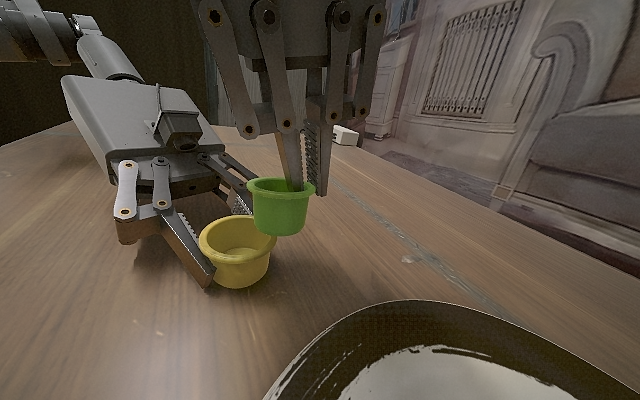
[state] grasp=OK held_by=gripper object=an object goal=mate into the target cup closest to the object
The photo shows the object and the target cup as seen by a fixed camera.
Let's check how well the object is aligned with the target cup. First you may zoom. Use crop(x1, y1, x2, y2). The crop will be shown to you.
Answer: crop(170, 90, 430, 350)
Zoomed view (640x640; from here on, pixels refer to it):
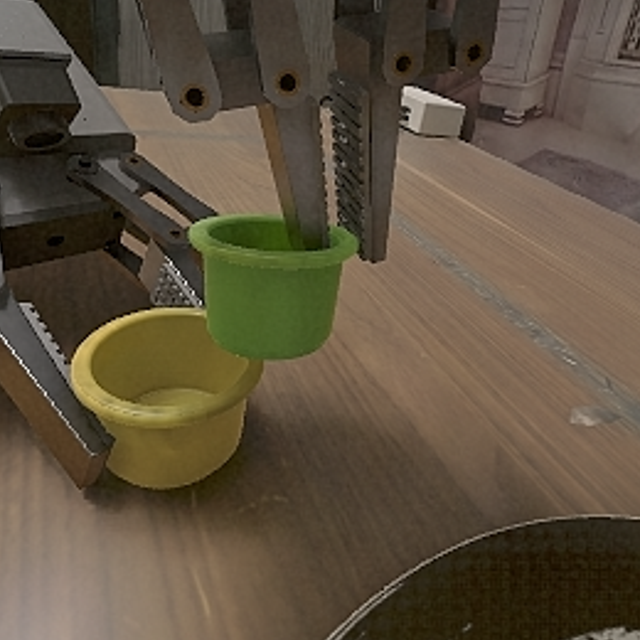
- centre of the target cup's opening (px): (173, 353)
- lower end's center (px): (270, 334)
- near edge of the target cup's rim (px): (163, 405)
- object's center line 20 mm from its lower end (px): (273, 276)
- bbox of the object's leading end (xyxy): [212, 311, 326, 361]
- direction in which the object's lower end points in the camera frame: [-0.11, 0.95, 0.30]
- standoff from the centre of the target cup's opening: 4.6 mm
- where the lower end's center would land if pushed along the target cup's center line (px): (269, 345)

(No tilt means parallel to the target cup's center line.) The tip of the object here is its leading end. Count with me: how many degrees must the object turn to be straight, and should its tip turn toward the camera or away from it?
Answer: 9.4 degrees, away from the camera.

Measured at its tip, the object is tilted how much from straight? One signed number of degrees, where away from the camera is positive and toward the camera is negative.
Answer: -9.4°

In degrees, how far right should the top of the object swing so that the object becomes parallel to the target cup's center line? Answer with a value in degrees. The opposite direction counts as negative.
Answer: 1.2

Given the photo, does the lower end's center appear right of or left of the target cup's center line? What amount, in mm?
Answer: 29.1 mm right

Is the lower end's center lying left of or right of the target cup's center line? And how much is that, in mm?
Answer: 29.1 mm right

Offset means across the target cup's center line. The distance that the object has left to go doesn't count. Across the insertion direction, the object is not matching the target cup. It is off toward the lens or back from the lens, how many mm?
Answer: Back from the lens, 4.4 mm.
